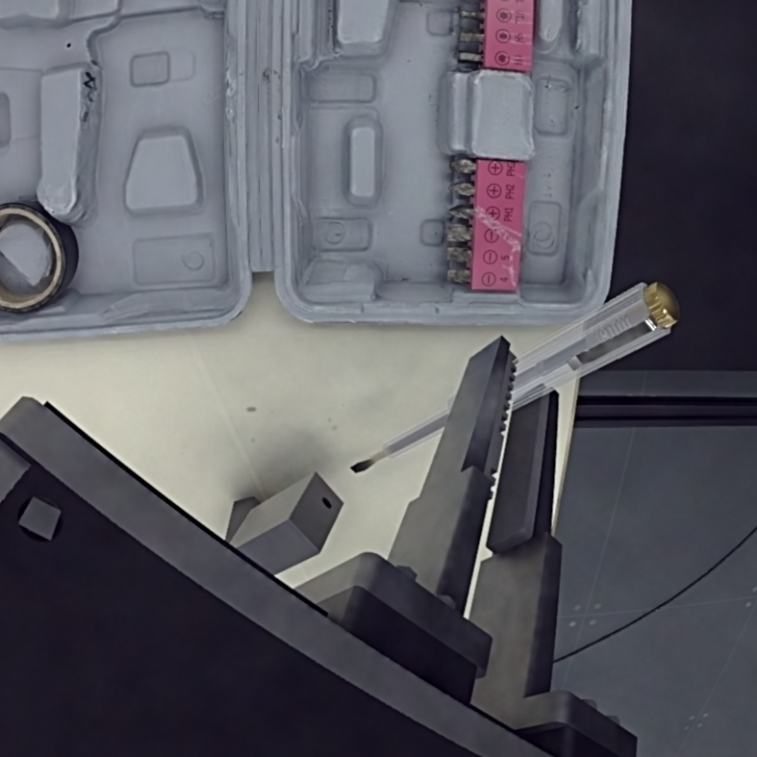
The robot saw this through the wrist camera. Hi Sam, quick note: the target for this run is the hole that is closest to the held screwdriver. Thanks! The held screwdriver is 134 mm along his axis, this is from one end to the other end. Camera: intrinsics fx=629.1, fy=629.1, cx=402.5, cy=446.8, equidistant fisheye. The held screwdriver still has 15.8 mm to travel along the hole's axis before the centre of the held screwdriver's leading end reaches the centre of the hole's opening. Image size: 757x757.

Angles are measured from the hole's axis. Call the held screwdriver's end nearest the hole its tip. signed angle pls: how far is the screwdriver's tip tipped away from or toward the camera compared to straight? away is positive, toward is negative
+19°

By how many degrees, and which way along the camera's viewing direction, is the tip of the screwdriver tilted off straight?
19° away from the camera

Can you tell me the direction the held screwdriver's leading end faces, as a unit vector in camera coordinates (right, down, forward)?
[-0.60, 0.32, 0.74]

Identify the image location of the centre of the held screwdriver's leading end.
(353, 470)

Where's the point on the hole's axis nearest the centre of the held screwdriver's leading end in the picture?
(357, 486)

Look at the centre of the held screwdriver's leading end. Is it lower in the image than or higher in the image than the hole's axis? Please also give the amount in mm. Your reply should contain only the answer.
5.9 mm higher

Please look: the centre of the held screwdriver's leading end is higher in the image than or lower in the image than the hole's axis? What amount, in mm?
5.9 mm higher

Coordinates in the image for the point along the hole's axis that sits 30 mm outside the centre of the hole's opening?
(386, 470)

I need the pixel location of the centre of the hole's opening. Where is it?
(326, 502)

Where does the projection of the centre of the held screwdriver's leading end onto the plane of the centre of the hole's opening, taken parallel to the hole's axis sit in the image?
(322, 487)

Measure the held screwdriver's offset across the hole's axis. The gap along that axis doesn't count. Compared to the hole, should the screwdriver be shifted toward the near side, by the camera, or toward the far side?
Toward the near side, 2.7 mm.

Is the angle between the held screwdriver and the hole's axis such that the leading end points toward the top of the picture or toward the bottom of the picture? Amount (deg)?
1° up

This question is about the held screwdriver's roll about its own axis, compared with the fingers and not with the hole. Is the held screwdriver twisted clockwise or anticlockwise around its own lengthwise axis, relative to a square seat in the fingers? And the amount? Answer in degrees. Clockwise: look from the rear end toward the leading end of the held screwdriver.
Unclear from this view: somewhere between 32° clockwise and 4° anticlockwise. I'd look again from closer, or from another side.

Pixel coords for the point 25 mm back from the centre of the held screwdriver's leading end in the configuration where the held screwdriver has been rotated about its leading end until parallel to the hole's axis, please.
(405, 440)
